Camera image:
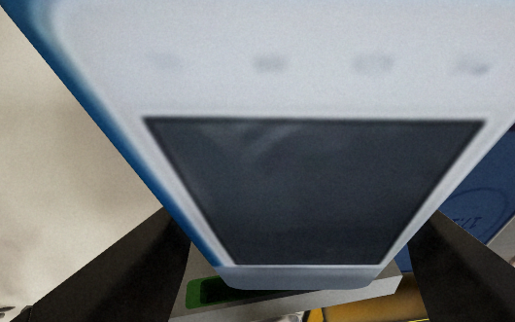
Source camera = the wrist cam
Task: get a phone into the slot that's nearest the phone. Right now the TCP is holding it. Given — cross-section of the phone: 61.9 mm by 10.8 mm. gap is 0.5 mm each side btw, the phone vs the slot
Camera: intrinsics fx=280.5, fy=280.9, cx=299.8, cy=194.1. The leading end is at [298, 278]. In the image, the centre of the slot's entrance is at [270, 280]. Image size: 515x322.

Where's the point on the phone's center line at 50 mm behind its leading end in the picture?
[300, 234]
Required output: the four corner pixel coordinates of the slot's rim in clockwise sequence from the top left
[200, 280], [331, 258], [338, 279], [199, 304]
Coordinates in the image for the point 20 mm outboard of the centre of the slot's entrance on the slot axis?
[267, 255]
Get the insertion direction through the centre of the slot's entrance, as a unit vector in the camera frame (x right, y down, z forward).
[-0.02, 0.73, 0.68]
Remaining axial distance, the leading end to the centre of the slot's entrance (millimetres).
2.1 mm
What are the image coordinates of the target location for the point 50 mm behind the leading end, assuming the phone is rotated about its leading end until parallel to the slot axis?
[300, 201]
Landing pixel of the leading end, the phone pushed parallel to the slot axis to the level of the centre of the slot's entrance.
[298, 281]
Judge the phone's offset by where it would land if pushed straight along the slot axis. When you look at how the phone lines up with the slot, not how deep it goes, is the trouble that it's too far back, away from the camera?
No
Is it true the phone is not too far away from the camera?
Yes
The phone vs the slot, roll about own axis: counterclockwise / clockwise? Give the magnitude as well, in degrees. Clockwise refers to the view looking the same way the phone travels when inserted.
clockwise, 11 degrees
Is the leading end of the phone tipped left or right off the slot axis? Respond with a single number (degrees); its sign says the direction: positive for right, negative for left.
1
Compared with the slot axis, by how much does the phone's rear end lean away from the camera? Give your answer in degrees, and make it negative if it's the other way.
-15
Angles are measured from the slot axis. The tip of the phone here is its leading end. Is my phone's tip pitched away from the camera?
Yes.
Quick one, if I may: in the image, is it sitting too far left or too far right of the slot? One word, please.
right
